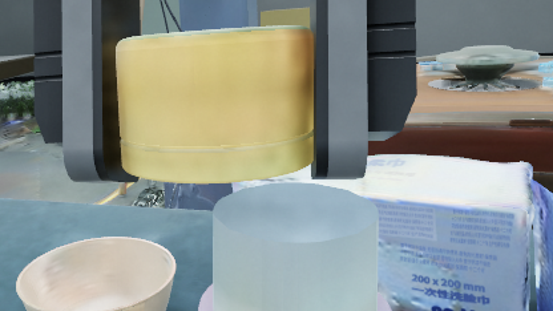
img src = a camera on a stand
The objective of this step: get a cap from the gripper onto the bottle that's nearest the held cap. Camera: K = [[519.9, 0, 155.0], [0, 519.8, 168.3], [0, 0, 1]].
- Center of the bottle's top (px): (292, 208)
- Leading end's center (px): (216, 160)
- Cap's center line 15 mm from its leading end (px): (212, 71)
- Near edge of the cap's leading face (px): (209, 184)
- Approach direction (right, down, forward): [0.08, 0.95, 0.29]
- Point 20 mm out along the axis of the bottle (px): (291, 91)
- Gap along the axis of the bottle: 9 mm
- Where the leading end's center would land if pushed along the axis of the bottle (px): (218, 209)

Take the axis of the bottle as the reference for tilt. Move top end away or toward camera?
toward

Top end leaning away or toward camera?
away

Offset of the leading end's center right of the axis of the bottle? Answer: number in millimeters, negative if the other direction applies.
-13
